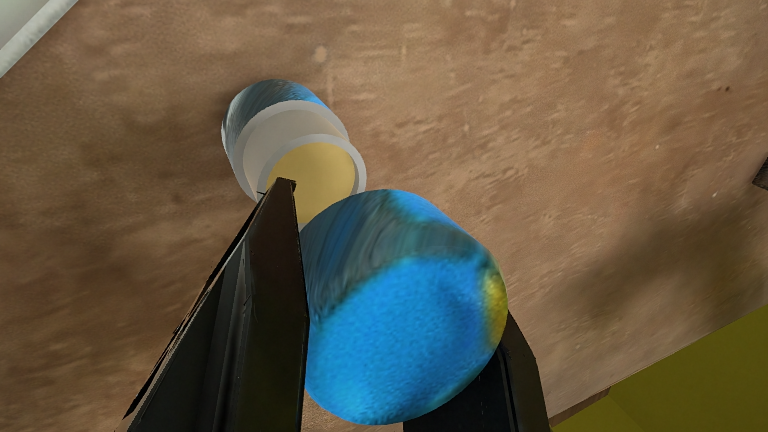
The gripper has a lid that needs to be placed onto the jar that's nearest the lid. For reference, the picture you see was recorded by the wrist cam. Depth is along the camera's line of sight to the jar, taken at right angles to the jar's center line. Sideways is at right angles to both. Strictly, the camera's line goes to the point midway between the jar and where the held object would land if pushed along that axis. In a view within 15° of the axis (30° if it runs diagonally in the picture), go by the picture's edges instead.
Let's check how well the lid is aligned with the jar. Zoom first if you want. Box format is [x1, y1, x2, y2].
[130, 50, 510, 430]
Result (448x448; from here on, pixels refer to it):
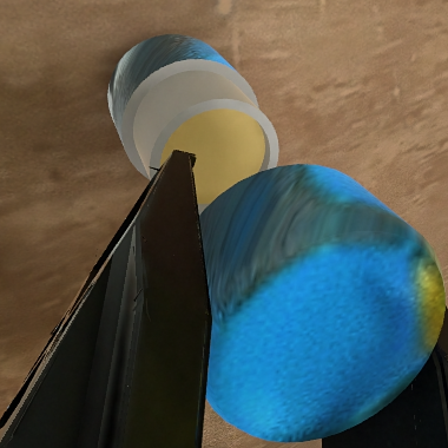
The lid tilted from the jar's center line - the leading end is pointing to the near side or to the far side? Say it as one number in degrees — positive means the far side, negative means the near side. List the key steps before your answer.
If it were straight, the lid would be seen about 46° from end-on
It's seen about 38° from end-on
Its rear end leans 46 - 38 = 8° to the near side, so its leading end points to the far side
So: 8
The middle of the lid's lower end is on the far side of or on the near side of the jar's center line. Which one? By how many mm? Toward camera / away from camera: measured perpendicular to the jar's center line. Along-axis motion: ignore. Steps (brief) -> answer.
Leading end at (284, 265), jar at (217, 162)
Gap along the axis ≈ 34.5 mm
Pushed straight on, it lands at (215, 161)
Its miss has a component of 1.8 px to the near side
Scale that way ≈ 4.21 px/mm
Offset = 1.8 / 4.21 = 0.4 mm
So: 0.4 mm to the near side
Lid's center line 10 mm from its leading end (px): (310, 303)
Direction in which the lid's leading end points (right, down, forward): [-0.37, -0.40, 0.84]
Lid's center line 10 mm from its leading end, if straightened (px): (314, 309)
